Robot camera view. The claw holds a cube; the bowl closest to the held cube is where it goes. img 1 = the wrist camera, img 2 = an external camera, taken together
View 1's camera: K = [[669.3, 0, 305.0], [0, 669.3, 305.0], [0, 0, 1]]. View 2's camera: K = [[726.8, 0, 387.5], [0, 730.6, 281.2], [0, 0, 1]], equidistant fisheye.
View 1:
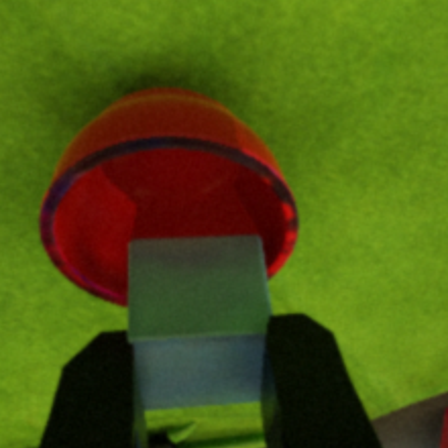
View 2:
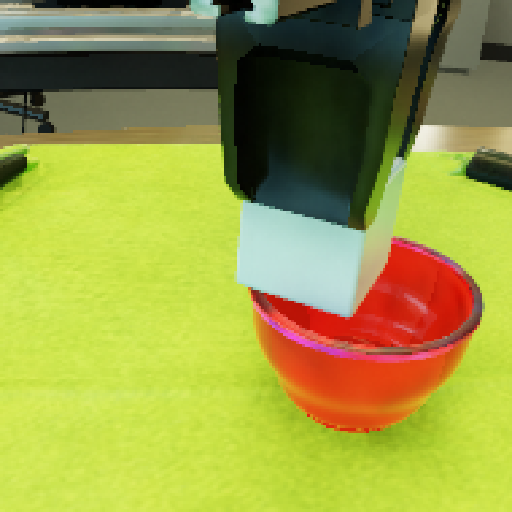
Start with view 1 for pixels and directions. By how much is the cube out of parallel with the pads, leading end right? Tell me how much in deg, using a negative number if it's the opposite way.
0
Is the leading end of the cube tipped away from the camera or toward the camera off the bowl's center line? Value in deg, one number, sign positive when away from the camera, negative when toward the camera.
2
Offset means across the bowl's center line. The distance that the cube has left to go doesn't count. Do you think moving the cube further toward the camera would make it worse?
No
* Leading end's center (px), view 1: (197, 275)
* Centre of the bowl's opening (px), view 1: (174, 238)
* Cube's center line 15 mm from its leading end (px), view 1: (201, 336)
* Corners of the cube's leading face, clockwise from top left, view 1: (128, 236), (260, 231), (255, 307), (139, 314)
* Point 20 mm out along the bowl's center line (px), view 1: (178, 325)
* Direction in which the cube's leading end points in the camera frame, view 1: [-0.15, -0.78, 0.60]
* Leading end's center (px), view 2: (314, 274)
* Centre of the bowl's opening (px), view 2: (367, 282)
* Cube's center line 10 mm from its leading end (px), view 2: (321, 228)
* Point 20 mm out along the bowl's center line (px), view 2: (381, 190)
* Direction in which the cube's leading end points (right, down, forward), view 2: [-0.17, 0.85, 0.50]
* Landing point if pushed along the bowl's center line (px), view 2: (314, 278)
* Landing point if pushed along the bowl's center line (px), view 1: (196, 271)
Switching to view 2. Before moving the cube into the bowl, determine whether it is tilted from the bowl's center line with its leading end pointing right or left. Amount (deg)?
2° left
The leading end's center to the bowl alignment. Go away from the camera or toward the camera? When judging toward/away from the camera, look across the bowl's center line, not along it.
Away
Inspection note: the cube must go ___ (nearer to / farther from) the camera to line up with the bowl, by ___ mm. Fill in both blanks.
Farther from, 1.1 mm
